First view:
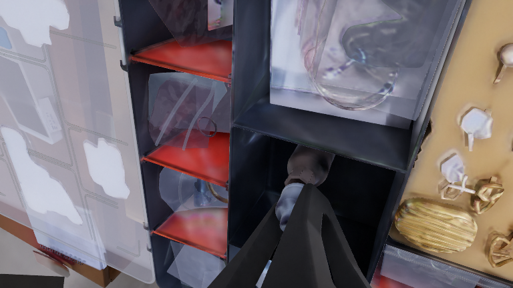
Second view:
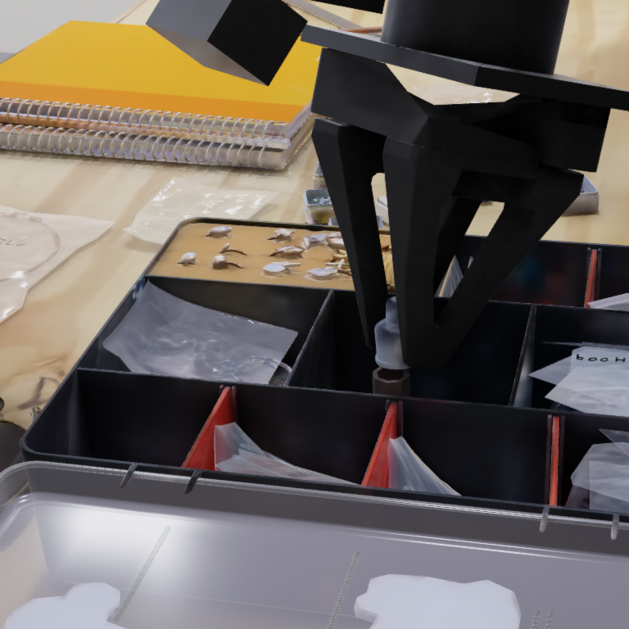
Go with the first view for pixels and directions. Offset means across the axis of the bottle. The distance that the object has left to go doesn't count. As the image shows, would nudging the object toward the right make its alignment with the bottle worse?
Yes
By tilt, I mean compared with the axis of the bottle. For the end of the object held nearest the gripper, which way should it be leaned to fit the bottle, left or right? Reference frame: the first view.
left
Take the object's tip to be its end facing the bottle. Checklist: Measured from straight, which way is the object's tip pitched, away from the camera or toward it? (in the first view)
The tip is pitched 4.9° away from the camera.
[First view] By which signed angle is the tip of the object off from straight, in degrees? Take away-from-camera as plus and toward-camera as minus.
+4.9°
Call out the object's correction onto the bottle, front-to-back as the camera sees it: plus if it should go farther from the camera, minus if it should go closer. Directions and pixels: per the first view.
-2 mm
